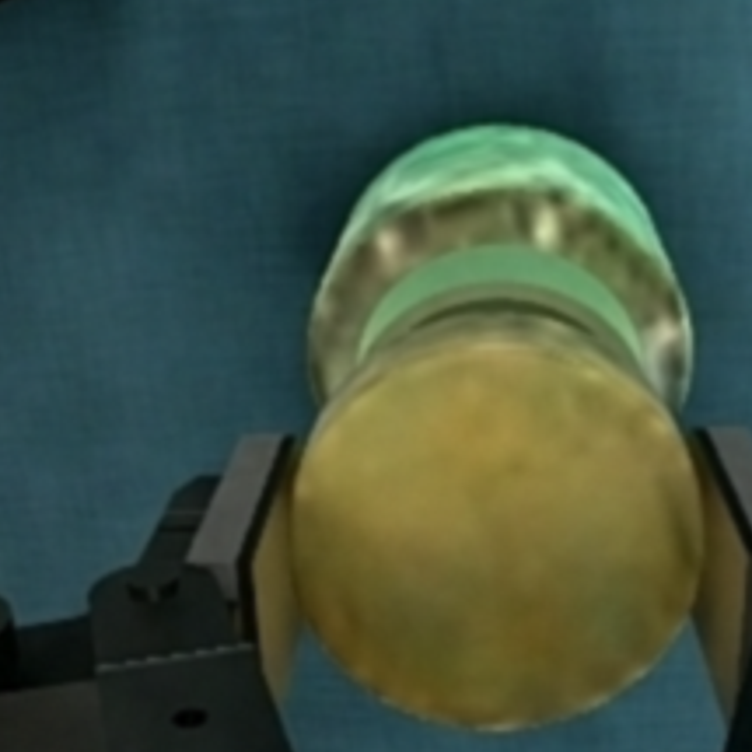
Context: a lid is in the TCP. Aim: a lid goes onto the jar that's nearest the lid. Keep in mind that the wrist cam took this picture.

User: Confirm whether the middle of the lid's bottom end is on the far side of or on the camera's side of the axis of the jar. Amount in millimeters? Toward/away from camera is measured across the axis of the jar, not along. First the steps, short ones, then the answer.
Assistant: Leading end at (495, 501), jar at (499, 421)
Gap along the axis ≈ 26.5 mm
Pushed straight on, it lands at (496, 399)
Its miss has a component of 22.0 px towards the camera
Scale that way ≈ 6.38 px/mm
Offset = 22.0 / 6.38 = 3.4 mm
Answer: 3.4 mm to the camera's side
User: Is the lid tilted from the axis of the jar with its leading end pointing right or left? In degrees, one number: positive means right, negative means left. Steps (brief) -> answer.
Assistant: Leading end at (495, 501)
10 mm back along its center line: (496, 534)
If it were straight, that would be at (494, 548)
The difference has a component of 1.3 px right
At about 8.79 px/mm, that's 1.3 / 8.79 = 0.1 mm
Its tail end leans asin(0.1 / 10) = 1° that way, so its leading end points left
Answer: -1
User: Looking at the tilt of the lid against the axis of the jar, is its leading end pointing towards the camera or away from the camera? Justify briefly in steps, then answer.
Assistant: Leading end at (495, 501)
10 mm back along its center line: (496, 534)
If it were straight, that would be at (494, 548)
The difference has a component of 13.2 px towards the camera
At about 7.28 px/mm, that's 13.2 / 7.28 = 1.8 mm
Its tail end leans asin(1.8 / 10) = 10° that way, so its leading end points away from the camera
Answer: Away
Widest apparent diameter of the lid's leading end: 388 px
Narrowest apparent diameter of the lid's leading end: 359 px
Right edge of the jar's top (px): (651, 422)
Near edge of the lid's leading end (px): (496, 311)
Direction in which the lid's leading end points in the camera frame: [0.04, -0.31, 0.95]
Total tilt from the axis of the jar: 10°
